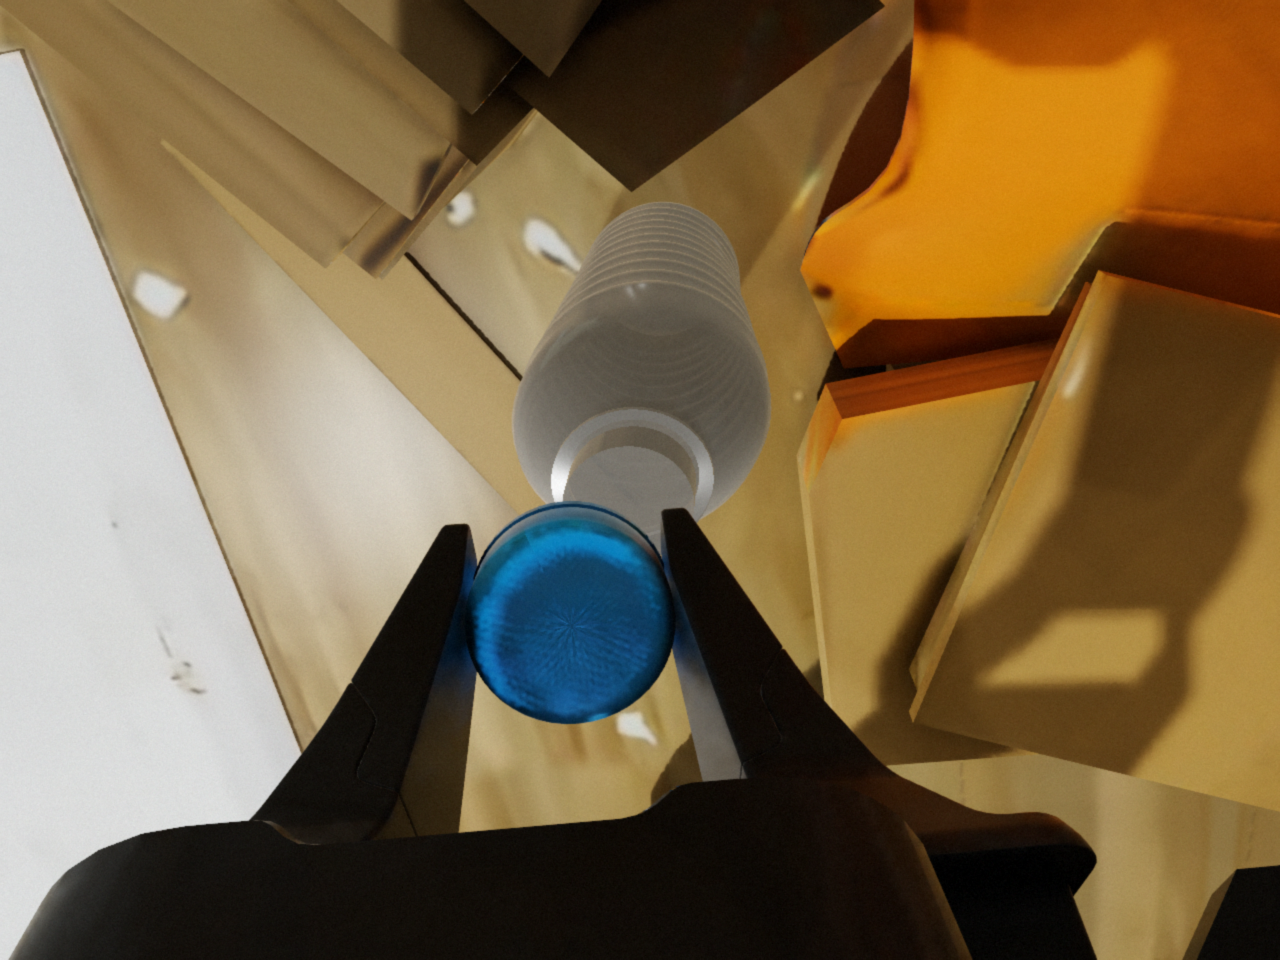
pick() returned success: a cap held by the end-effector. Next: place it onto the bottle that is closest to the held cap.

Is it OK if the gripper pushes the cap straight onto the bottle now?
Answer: No. Swing the cap's back end 3° left and 19° farther from the camera, pivoting on its leading end. Move the cap 9 mm right and 3 mm farther from the camera. Then push it straight on.
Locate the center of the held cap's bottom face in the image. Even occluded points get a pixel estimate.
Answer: (571, 598)
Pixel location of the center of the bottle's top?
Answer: (628, 506)
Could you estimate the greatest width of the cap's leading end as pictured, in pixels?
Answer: 198 px
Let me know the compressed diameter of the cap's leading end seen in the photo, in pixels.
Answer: 191 px
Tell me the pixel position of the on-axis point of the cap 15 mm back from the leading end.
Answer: (572, 623)
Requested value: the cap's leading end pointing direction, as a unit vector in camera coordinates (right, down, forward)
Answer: [-0.07, -0.13, 0.99]
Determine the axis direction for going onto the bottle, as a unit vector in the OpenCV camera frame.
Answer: [0.01, -0.44, 0.90]
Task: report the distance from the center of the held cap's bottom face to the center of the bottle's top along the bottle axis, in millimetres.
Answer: 39 mm
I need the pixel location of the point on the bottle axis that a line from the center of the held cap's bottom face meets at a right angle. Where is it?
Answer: (624, 616)
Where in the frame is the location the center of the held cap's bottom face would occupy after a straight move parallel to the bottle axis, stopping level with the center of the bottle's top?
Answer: (585, 490)
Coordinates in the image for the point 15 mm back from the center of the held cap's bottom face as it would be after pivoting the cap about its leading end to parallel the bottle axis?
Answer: (564, 654)
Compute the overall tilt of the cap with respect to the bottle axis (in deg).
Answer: 19°
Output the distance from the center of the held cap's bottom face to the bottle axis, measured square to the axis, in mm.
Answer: 9 mm
